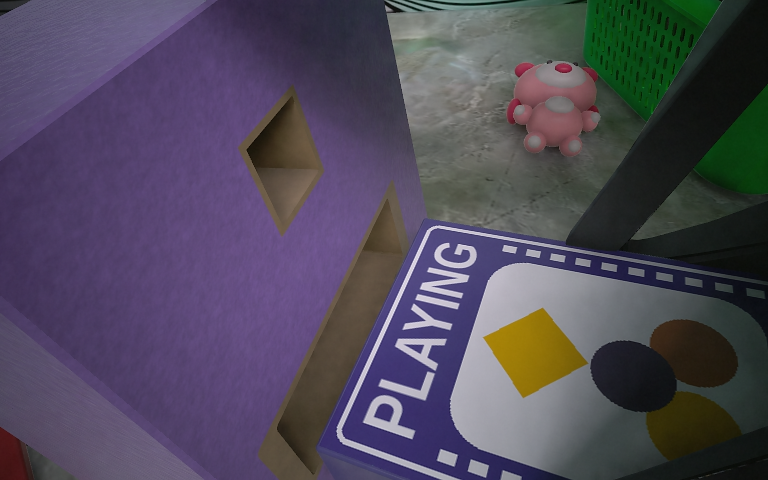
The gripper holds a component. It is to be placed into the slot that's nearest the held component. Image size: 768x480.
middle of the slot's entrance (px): (354, 321)
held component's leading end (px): (384, 337)
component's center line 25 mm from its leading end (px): (494, 366)
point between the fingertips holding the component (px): (564, 391)
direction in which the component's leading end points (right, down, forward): [-0.92, -0.17, 0.36]
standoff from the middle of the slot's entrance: 7.6 mm
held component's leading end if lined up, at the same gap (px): (385, 326)
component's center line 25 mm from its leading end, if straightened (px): (496, 356)
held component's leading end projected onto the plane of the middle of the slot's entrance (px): (354, 332)

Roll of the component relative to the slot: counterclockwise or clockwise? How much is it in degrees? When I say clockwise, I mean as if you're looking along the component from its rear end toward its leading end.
0°

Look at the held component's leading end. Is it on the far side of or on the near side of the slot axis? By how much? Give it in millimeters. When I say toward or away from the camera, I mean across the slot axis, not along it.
0.7 mm to the far side

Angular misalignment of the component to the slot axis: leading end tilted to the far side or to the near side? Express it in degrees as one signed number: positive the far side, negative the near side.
-2

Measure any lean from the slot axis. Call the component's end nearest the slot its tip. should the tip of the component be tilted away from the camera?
yes

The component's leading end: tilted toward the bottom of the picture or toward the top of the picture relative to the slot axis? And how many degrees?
5° up
